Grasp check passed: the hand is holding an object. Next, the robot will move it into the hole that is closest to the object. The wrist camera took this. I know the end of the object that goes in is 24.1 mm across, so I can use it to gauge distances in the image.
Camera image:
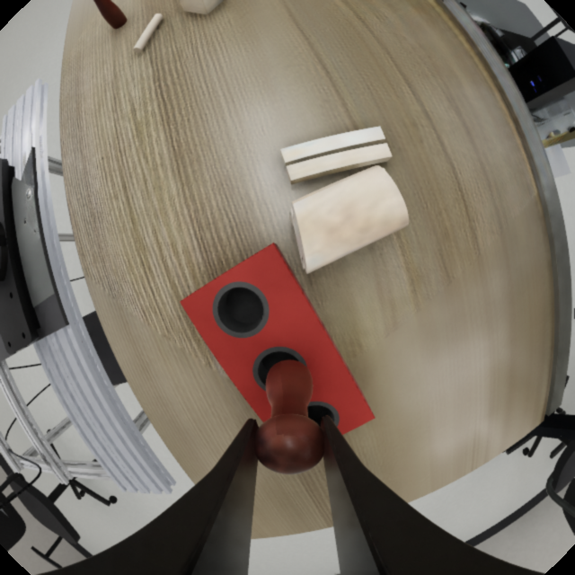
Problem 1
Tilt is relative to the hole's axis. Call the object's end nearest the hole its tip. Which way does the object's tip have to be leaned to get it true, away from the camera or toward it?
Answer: Away

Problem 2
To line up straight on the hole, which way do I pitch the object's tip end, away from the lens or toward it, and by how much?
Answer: Away from the lens, 6°

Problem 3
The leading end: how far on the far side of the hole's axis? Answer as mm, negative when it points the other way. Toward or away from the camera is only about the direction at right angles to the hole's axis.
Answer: -0.5

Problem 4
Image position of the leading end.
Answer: (289, 378)

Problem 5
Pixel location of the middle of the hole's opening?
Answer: (280, 371)

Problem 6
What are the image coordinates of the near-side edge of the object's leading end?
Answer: (290, 359)

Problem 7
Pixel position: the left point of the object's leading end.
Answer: (267, 377)

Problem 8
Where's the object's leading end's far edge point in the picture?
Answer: (288, 395)

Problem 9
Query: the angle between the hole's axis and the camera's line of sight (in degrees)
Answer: 26

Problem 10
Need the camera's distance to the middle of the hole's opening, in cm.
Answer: 15.1 cm

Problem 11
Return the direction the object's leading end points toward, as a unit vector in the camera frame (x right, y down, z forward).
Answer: [0.01, -0.24, 0.97]

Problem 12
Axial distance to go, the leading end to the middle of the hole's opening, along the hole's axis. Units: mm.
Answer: 8.2 mm

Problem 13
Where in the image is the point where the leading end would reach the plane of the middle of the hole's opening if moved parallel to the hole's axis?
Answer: (289, 371)
